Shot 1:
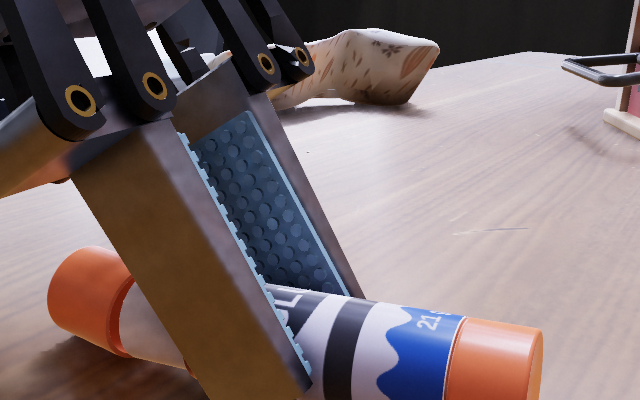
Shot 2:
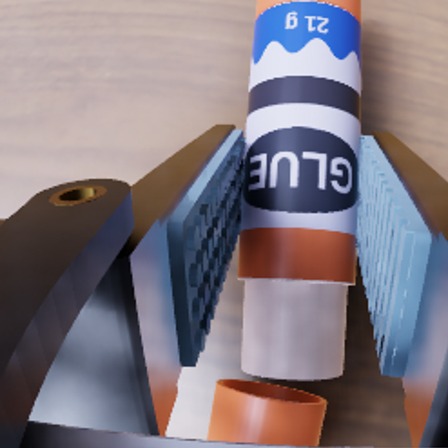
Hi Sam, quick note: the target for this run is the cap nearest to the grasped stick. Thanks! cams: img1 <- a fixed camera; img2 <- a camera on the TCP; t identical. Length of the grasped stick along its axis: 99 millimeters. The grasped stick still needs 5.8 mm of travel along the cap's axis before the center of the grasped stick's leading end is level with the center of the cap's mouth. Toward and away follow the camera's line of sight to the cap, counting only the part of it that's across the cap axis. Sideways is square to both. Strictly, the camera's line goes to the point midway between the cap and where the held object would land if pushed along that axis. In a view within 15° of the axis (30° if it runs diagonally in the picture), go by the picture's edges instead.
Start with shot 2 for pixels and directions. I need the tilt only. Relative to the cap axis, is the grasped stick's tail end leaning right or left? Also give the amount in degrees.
8° left
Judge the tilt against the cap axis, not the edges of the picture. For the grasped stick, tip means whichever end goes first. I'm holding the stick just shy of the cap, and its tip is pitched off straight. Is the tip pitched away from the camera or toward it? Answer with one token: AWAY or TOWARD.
AWAY
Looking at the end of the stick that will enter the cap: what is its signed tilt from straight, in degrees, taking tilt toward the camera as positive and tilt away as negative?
-5°
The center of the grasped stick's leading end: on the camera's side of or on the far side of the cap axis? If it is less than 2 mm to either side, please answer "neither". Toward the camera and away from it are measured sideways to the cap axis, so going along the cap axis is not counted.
Camera's side
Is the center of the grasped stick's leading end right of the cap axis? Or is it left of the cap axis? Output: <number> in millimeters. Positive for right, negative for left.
3.7
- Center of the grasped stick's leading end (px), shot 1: (147, 314)
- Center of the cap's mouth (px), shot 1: (143, 311)
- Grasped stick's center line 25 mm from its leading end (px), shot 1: (228, 330)
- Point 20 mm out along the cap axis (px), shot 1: (198, 334)
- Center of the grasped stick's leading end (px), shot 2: (292, 370)
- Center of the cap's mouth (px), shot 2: (271, 391)
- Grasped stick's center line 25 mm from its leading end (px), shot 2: (297, 259)
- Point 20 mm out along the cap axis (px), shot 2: (287, 306)
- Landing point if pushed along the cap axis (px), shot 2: (287, 395)
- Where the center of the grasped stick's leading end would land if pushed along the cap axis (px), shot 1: (132, 308)
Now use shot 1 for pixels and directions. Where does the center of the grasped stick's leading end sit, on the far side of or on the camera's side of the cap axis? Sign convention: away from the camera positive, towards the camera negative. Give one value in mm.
-4.5
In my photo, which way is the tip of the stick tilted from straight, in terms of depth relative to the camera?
Toward the camera
